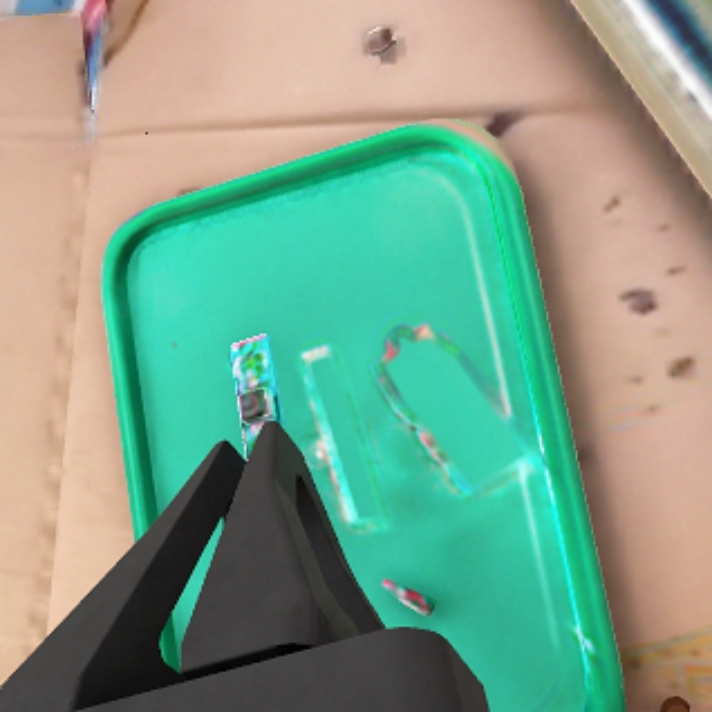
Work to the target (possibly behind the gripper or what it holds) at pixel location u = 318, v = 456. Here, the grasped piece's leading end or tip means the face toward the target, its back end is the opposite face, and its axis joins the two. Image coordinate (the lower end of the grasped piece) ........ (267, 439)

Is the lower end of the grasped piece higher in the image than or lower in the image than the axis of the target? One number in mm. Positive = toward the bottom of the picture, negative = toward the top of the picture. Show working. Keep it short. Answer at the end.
Leading end at (267, 439), target at (318, 456)
Gap along the axis ≈ 41.2 mm
Pushed straight in, it lands at (313, 428)
Its miss has a component of 27.5 px toward the top of the picture
Scale that way ≈ 3.2 px/mm
Offset = 27.5 / 3.2 = 8.6 mm
=> -8.6
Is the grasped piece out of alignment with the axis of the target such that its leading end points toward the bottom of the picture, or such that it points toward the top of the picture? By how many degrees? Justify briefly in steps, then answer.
Leading end at (267, 439)
10 mm back along its center line: (249, 431)
If it were straight, that would be at (252, 443)
The difference has a component of 12.0 px toward the top of the picture
At about 4.12 px/mm, that's 12.0 / 4.12 = 2.9 mm
Its back end leans asin(2.9 / 10) = 17° that way, so its leading end points toward the bottom of the picture
=> down, 17°
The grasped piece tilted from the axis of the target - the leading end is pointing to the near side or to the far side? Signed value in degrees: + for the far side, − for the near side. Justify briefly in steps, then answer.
Leading end at (267, 439)
10 mm back along its center line: (249, 431)
If it were straight, that would be at (252, 443)
The difference has a component of 0.7 px to the far side
At about 3.78 px/mm, that's 0.7 / 3.78 = 0.2 mm
Its back end leans asin(0.2 / 10) = 1° that way, so its leading end points to the near side
=> -1
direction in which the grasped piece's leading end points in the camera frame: [0.47, 0.31, 0.83]
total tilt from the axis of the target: 17°
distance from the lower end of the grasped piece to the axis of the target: 8.7 mm
